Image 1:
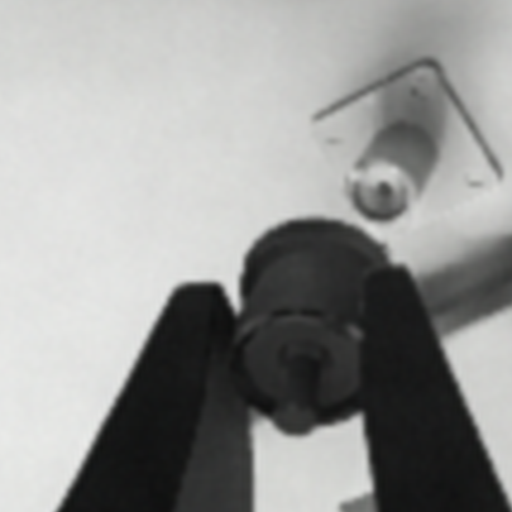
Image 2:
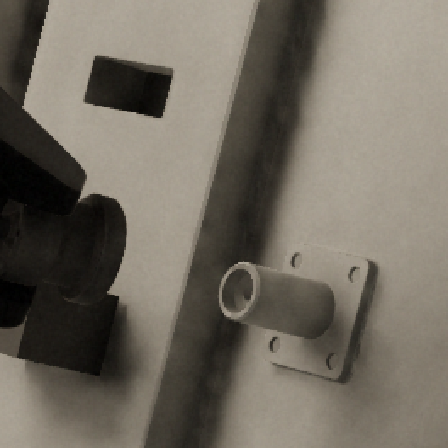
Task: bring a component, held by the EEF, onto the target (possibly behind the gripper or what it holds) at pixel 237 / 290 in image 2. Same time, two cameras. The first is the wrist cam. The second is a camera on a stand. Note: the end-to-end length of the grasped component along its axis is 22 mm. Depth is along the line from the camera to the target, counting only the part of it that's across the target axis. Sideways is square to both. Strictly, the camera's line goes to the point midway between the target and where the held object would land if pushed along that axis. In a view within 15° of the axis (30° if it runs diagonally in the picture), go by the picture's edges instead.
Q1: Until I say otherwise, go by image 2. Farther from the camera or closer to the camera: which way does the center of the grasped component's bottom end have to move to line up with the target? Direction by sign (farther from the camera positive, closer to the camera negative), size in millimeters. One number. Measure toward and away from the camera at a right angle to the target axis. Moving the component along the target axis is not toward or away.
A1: 0.6
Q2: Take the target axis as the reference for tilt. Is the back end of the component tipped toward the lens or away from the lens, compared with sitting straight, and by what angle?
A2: Away from the lens, 14°
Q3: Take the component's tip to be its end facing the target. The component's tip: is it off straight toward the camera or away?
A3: Toward, by 14°.
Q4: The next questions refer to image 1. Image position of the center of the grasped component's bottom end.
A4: (319, 278)
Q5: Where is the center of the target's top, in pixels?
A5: (379, 195)
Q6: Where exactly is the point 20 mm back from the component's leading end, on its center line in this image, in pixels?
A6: (297, 407)
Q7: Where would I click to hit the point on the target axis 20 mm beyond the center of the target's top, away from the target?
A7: (340, 260)
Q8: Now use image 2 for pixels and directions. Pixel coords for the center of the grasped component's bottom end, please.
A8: (101, 252)
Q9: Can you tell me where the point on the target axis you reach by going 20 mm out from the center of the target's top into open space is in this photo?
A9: (129, 263)
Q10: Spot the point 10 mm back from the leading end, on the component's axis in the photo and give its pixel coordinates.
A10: (35, 235)
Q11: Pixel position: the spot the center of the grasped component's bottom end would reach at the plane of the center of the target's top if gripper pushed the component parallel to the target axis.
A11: (241, 287)
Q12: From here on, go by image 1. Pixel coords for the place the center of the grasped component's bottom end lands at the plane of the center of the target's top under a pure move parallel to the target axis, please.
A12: (372, 193)
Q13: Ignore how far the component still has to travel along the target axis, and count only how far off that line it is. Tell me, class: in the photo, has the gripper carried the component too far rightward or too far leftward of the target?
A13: It has carried it too far leftward.
